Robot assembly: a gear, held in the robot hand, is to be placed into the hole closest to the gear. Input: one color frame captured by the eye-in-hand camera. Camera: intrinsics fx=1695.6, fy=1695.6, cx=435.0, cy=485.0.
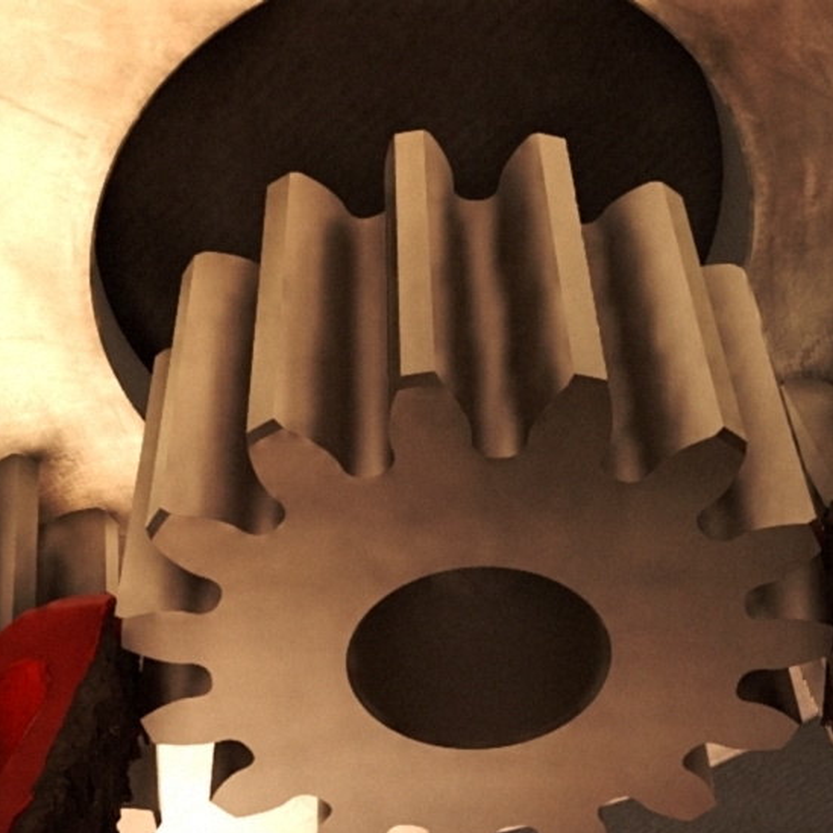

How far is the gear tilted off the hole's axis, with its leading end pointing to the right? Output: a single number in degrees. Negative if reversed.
+7.5
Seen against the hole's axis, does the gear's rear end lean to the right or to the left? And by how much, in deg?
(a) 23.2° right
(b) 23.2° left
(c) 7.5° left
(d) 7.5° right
c
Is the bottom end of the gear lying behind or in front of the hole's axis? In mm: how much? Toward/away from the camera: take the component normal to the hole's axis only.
0 mm
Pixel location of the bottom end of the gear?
[460, 394]
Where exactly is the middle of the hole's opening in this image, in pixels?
[430, 275]
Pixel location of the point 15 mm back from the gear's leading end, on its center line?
[470, 539]
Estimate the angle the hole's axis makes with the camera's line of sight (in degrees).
33.7
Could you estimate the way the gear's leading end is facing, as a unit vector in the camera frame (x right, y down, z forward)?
[-0.03, -0.65, 0.76]
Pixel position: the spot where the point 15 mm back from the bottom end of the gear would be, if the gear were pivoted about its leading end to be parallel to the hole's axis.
[501, 534]
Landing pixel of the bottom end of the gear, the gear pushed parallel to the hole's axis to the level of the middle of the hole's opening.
[428, 281]
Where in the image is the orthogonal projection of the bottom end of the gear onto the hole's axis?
[463, 388]
